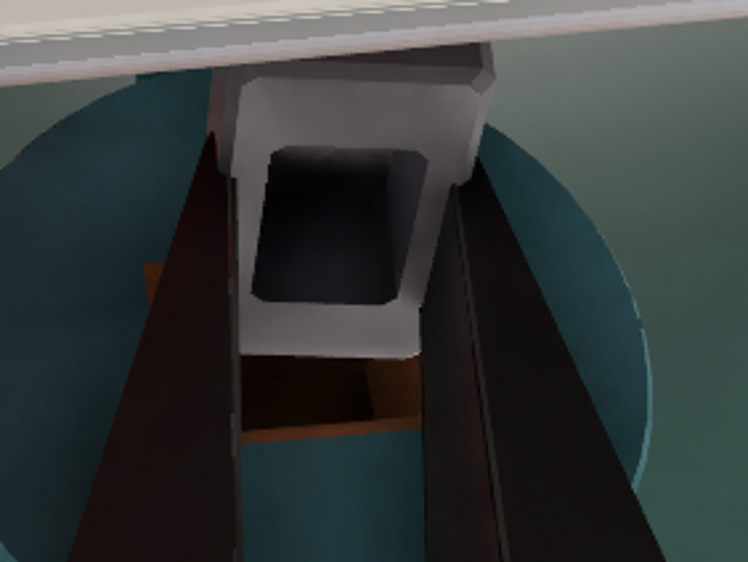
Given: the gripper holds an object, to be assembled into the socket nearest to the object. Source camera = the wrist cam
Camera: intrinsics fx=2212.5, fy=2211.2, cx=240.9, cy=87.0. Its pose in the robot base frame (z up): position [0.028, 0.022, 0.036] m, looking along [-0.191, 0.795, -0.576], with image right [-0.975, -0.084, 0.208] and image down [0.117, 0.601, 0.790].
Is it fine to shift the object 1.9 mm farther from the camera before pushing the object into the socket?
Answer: Not yet. Tilt the object's back end 4° closer to the camera, pivoting on its leading end. Roll it 7° counterclockwise, as seen from its back end. Then make that move, and slide it straight in.

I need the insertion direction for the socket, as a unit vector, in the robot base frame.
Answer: [0.00, 1.00, 0.00]

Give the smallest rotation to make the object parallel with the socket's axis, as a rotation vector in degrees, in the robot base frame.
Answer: [-4, 0, 1]

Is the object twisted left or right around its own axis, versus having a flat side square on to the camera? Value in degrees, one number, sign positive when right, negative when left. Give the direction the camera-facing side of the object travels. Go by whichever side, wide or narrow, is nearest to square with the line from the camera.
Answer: 10

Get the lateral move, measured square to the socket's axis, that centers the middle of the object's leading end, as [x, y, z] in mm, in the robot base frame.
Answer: [-0.5, 0.0, -1.8]

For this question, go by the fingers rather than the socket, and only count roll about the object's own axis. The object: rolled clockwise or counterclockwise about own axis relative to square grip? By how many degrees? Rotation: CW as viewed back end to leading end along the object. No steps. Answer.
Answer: Counterclockwise, 1°

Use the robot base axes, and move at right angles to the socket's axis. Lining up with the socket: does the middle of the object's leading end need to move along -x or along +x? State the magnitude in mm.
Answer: -x, 0.5 mm
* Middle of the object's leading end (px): (308, 294)
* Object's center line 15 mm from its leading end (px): (346, 78)
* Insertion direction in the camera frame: [-0.08, 0.60, 0.79]
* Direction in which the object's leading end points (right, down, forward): [-0.08, 0.66, 0.75]
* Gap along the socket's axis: 7.7 mm
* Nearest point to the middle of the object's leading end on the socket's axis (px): (310, 259)
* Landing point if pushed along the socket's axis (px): (291, 376)
